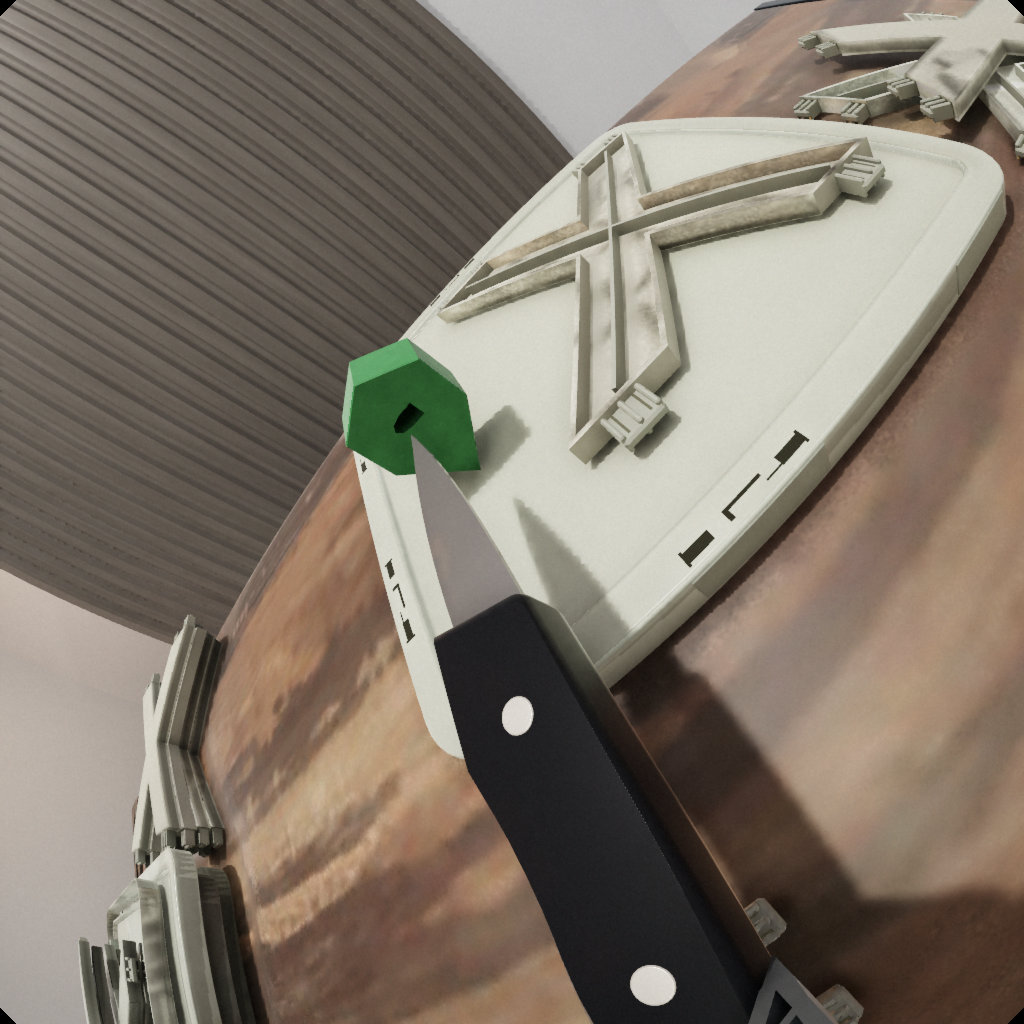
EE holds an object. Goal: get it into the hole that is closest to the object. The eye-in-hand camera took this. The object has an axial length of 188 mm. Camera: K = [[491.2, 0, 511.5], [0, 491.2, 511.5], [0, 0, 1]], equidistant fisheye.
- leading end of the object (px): (412, 435)
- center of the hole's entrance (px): (406, 420)
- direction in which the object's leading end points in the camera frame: [-0.34, -0.59, 0.73]
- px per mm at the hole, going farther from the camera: 2.8
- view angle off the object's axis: 30°
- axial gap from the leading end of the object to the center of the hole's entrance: 15 mm
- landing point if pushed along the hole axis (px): (403, 412)
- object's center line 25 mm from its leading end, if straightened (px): (431, 485)
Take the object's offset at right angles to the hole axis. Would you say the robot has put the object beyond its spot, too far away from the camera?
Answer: No
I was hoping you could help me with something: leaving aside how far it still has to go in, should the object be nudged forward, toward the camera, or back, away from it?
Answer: back
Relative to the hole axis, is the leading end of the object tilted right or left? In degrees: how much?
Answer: 0°
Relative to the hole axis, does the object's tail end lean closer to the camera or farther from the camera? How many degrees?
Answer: 0°
